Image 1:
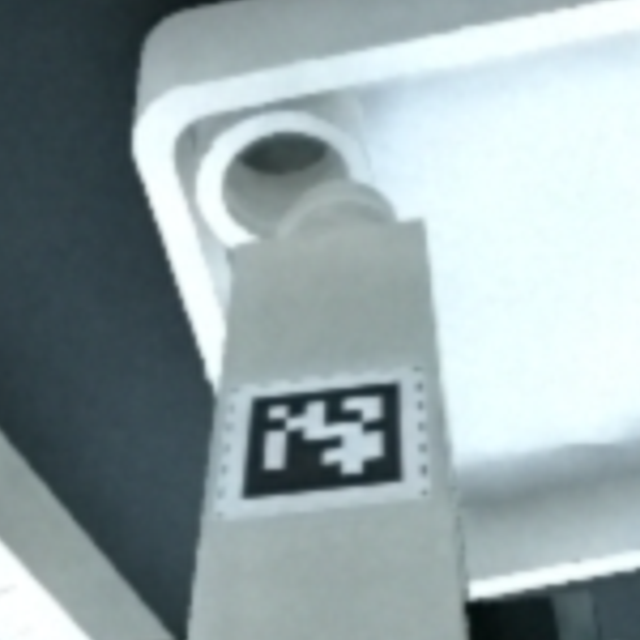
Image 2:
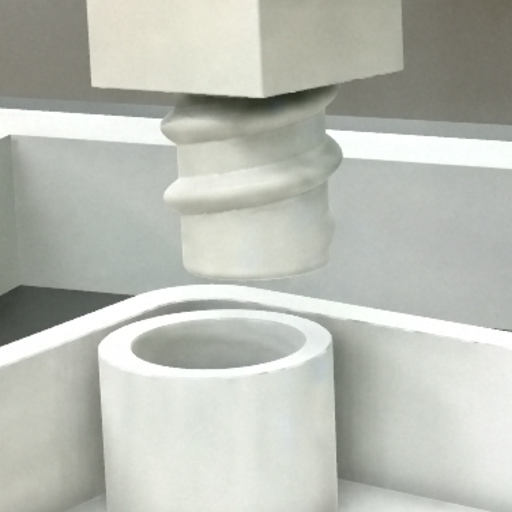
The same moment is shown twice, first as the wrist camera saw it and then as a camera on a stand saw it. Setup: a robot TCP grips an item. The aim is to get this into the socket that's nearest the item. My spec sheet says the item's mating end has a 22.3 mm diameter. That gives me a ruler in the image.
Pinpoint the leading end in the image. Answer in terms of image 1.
[343, 226]
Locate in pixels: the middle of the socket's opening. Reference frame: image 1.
[287, 190]
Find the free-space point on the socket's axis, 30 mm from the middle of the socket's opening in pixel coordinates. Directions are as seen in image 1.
[294, 285]
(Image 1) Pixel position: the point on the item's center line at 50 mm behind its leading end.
[343, 399]
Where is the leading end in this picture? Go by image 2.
[257, 267]
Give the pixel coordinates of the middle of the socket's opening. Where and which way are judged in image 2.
[217, 342]
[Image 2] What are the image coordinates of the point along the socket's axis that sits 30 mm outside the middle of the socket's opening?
[207, 132]
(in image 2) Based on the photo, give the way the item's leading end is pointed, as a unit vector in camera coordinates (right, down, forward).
[0.04, 0.98, 0.21]
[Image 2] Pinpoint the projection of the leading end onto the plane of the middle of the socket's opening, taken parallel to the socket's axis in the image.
[261, 356]
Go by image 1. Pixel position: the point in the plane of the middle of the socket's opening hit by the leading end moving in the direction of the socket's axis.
[338, 189]
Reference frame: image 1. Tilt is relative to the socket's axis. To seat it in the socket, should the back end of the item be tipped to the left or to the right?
right
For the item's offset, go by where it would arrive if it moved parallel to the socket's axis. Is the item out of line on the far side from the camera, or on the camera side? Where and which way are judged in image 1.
On the far side from the camera, 0.8 mm.
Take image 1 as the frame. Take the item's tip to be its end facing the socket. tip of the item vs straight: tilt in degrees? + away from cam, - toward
+3°
